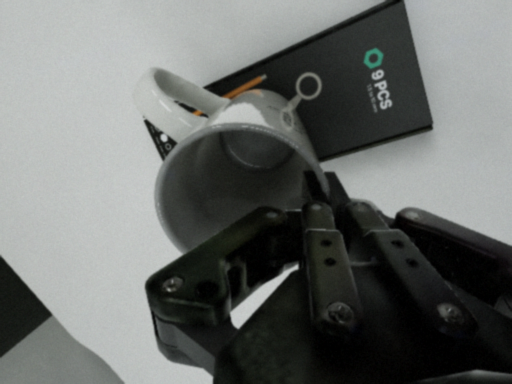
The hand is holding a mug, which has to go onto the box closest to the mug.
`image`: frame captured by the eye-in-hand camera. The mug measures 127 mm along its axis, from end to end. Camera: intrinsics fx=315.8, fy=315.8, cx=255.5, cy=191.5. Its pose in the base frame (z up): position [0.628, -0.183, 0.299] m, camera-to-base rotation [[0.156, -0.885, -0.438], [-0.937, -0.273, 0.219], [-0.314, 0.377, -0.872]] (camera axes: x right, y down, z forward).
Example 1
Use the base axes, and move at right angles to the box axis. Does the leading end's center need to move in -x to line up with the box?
No
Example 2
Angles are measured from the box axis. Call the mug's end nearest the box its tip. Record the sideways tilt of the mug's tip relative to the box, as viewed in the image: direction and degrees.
Left, 13.9°
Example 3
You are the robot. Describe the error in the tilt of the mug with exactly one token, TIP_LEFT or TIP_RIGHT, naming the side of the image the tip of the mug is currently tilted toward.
TIP_LEFT
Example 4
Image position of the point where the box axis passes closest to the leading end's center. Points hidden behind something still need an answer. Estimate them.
[260, 126]
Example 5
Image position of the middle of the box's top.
[267, 122]
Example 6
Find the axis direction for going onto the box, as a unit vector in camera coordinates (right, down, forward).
[0.31, -0.38, 0.87]
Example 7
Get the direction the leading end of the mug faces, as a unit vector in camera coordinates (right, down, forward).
[0.08, -0.46, 0.89]
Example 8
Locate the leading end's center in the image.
[259, 132]
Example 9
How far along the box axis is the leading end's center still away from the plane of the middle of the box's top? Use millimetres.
Hard to tell at this size: probably 14 to 43 mm. A closer look would settle it.
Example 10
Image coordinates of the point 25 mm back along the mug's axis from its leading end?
[257, 142]
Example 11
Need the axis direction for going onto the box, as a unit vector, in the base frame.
[0.00, 0.00, -1.00]
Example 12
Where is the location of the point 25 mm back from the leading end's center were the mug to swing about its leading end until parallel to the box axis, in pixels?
[249, 139]
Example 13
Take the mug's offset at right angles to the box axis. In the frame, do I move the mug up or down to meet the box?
up
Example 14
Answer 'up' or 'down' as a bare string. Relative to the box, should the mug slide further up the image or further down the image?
up
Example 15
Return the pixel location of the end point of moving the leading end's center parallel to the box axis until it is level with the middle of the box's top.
[265, 128]
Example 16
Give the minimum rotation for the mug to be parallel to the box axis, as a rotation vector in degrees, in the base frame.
[-14, 2, 0]
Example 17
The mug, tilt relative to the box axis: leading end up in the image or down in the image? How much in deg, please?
4.0 degrees up
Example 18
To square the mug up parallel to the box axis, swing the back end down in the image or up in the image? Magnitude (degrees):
4.0 degrees up
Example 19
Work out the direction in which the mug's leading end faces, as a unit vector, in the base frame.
[0.03, 0.25, -0.97]
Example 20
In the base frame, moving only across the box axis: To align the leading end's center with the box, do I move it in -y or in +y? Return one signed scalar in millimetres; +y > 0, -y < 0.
-0.4
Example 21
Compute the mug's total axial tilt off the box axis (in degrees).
14.5
